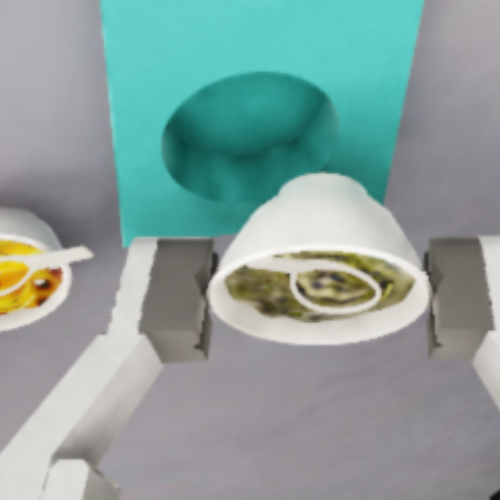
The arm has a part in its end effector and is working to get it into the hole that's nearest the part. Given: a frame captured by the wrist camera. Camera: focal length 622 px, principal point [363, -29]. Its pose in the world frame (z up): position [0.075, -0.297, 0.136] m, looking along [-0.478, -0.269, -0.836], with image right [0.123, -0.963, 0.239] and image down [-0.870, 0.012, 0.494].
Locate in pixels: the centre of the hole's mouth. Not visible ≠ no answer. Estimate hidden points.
[253, 141]

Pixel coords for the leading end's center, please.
[323, 198]

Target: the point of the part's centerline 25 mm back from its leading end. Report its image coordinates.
[319, 320]

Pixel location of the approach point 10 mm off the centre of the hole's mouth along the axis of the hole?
[257, 173]

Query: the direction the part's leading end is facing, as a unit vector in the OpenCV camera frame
[-0.02, -0.64, 0.77]

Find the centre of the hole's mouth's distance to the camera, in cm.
15.7 cm

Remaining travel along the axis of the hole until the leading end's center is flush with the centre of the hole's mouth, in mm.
19.5 mm

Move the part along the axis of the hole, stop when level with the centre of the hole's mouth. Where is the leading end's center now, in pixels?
[308, 134]

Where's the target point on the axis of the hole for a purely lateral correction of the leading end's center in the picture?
[262, 207]

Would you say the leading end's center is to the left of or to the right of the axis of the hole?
right

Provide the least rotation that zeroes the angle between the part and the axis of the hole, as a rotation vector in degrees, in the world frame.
[11, 10, 0]

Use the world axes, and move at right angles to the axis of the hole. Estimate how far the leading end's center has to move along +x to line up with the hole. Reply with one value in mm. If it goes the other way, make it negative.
-0.8

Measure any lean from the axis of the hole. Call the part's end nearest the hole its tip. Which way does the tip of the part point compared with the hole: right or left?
Right

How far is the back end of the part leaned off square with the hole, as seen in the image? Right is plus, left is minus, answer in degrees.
-13°

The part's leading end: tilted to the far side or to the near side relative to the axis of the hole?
near side

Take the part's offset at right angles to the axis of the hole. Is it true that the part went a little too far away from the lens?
Yes

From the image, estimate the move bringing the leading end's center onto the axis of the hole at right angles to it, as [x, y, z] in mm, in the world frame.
[-0.8, 13.2, 0.0]
